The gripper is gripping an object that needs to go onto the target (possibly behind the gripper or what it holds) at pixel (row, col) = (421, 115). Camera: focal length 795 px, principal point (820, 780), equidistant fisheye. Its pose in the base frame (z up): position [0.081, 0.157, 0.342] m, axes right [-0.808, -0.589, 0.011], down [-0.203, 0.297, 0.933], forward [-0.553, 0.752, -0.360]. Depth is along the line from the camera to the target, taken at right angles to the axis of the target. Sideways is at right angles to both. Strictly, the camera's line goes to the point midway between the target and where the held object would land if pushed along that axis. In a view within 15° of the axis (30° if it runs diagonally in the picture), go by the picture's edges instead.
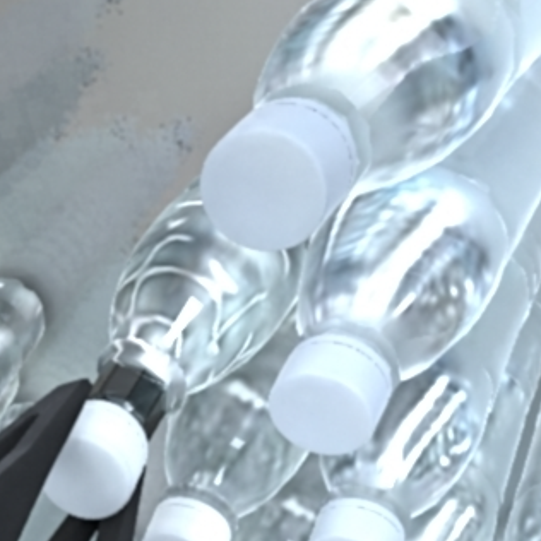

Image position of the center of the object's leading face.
(101, 442)
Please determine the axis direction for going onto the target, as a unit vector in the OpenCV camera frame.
[-0.01, -0.93, 0.36]
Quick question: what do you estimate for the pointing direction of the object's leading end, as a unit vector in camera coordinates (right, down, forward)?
[-0.21, -0.89, 0.41]
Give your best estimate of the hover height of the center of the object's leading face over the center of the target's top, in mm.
6.6 mm
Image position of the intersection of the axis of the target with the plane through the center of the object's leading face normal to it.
(104, 440)
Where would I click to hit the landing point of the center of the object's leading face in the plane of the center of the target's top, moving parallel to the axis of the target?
(112, 423)
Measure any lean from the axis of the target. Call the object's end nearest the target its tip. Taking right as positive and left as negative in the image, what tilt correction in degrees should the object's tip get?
2°
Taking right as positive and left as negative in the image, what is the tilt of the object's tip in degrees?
-2°
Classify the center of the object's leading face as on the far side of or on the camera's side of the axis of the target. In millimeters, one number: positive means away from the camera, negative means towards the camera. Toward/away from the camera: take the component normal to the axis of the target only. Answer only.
1.6
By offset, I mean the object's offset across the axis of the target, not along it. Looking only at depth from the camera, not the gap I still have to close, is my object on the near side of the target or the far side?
It's on the far side.
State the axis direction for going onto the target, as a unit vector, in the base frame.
[0.00, 0.00, -1.00]
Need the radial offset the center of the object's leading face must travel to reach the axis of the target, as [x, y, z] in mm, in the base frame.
[-1.1, -1.2, 0.0]
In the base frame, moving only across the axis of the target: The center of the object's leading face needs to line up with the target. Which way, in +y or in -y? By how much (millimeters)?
-y, 1.2 mm
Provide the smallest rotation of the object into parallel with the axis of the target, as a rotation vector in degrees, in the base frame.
[-10, 7, 0]
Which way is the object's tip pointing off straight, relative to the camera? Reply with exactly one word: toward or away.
away
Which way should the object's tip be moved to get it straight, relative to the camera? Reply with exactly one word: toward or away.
toward
